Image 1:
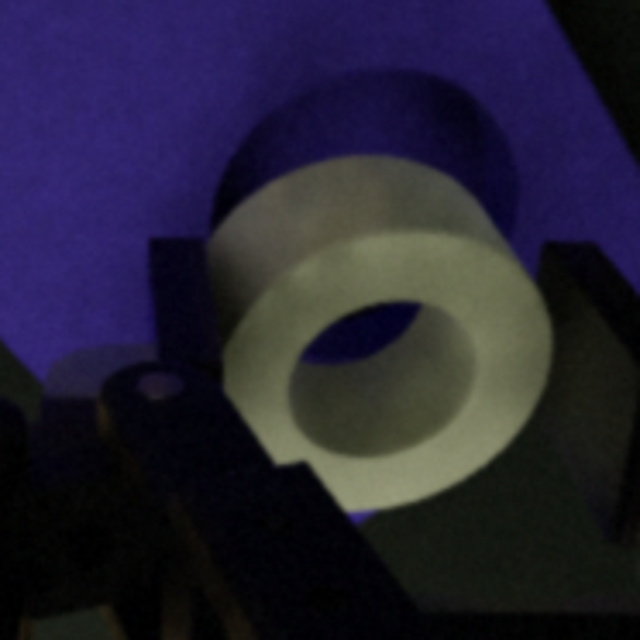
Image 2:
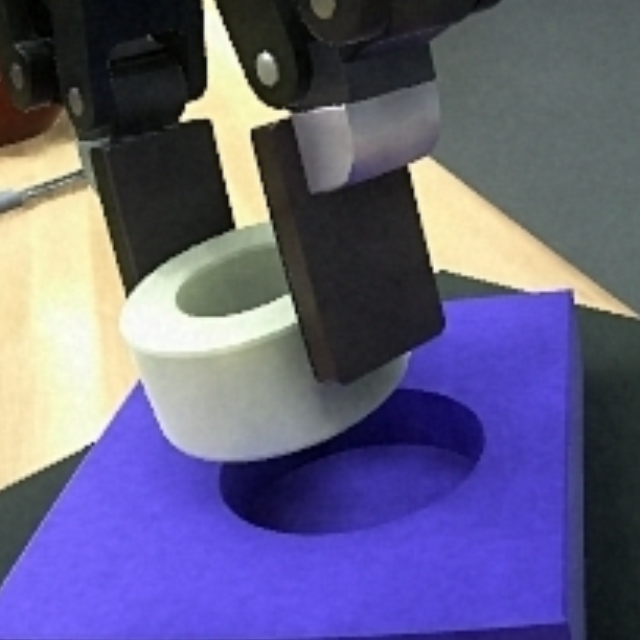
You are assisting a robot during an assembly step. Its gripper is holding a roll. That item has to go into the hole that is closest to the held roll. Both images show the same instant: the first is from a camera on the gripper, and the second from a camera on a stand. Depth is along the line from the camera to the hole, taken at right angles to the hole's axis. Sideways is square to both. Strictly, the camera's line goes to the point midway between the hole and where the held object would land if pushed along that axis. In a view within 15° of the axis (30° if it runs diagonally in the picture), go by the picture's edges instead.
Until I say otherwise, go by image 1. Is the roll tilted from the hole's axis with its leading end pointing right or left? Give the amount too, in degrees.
4° right
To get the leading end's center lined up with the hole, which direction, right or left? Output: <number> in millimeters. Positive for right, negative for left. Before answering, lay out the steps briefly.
Leading end at [342, 295], hole at [366, 221]
Gap along the axis ≈ 13.8 mm
Pushed straight in, it lands at [315, 252]
Its miss has a component of 59.5 px left
Scale that way ≈ 6.97 px/mm
Offset = 59.5 / 6.97 = 8.5 mm
Final answer: +8.5
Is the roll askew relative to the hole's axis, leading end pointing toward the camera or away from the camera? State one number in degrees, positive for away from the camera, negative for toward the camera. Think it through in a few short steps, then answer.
Leading end at [342, 295]
20 mm back along its center line: [384, 384]
If it were straight, that would be at [389, 368]
The difference has a component of 11.0 px away from the camera
At about 6.59 px/mm, that's 11.0 / 6.59 = 1.7 mm
Its tail end leans asin(1.7 / 20) = 5° that way, so its leading end points toward the camera
Final answer: -5
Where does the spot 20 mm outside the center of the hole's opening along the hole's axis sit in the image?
[412, 282]
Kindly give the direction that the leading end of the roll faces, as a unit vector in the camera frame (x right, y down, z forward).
[-0.13, -0.56, 0.82]
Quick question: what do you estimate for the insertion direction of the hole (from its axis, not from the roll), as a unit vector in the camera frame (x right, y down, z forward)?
[-0.15, -0.46, 0.87]
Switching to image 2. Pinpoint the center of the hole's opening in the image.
[350, 454]
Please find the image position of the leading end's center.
[284, 383]
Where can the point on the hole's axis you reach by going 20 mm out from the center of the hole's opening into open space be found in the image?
[325, 347]
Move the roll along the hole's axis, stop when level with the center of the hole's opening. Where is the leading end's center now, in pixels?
[303, 455]
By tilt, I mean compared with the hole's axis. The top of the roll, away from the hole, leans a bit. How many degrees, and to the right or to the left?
6° to the left
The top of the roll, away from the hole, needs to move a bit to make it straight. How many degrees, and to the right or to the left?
6° to the right
